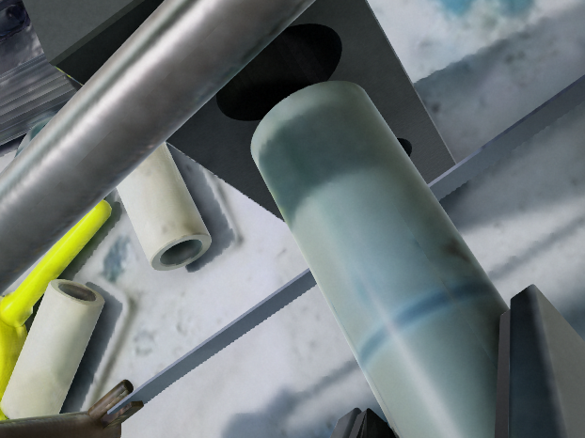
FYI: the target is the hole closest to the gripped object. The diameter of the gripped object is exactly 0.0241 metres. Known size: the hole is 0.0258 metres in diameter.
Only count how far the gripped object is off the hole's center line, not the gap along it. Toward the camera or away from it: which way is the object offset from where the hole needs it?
Away
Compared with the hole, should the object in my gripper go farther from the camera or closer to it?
It should go closer to the camera.
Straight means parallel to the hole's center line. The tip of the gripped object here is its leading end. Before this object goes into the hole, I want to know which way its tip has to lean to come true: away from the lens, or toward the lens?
Toward the lens
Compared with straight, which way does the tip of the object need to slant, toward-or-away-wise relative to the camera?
Toward the camera
